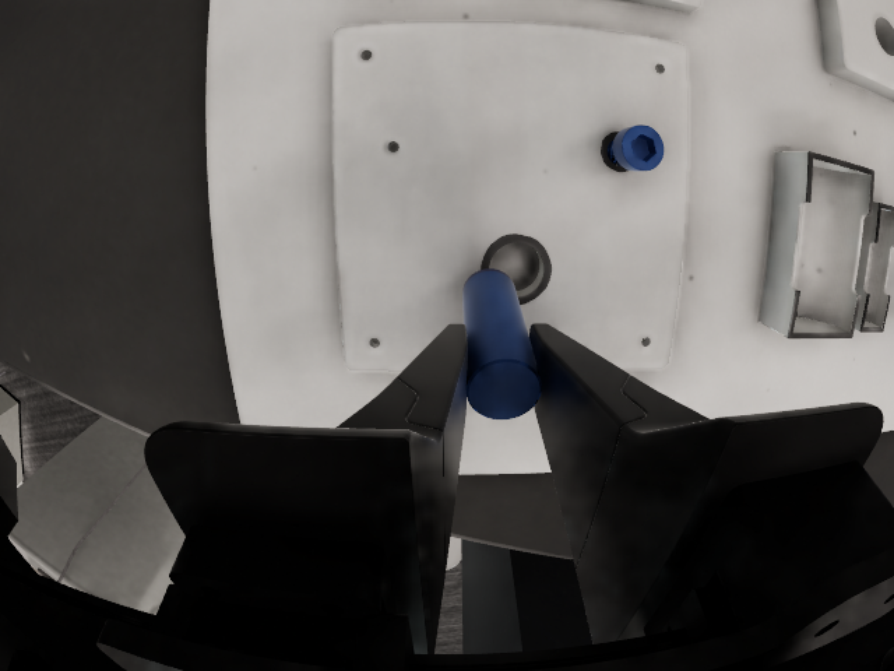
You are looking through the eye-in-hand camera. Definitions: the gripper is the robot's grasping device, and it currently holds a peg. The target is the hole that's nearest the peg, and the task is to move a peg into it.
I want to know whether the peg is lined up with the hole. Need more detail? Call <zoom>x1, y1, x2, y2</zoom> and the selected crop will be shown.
<zoom>360, 190, 610, 440</zoom>
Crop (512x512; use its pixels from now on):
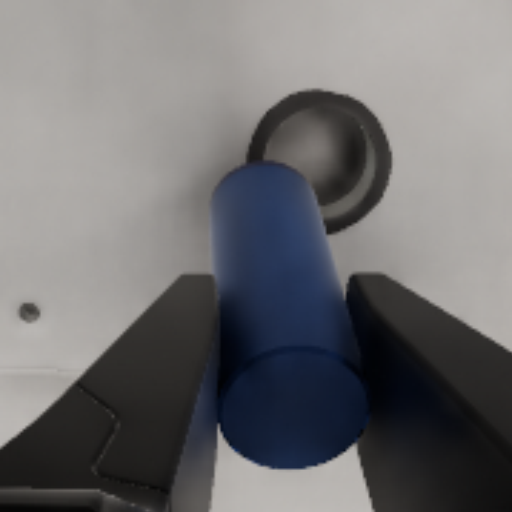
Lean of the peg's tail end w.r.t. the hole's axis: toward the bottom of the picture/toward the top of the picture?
down
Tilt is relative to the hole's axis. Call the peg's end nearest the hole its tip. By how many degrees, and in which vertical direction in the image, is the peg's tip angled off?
11° up
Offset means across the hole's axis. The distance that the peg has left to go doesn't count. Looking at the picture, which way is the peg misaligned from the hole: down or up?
Down
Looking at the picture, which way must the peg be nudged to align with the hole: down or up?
Up
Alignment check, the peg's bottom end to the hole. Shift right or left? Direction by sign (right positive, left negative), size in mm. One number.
8.6
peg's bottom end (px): [263, 209]
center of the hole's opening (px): [320, 163]
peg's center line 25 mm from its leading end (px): [276, 292]
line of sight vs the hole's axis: 13 degrees
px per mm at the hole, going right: 6.6
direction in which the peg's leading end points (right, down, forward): [0.01, -0.49, 0.87]
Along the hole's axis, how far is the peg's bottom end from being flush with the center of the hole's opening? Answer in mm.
Can't tell exactly from nearly end-on: about 0 to 6 mm. A side view would help.
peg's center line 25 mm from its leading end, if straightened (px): [278, 257]
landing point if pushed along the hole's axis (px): [262, 206]
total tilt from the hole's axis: 11 degrees
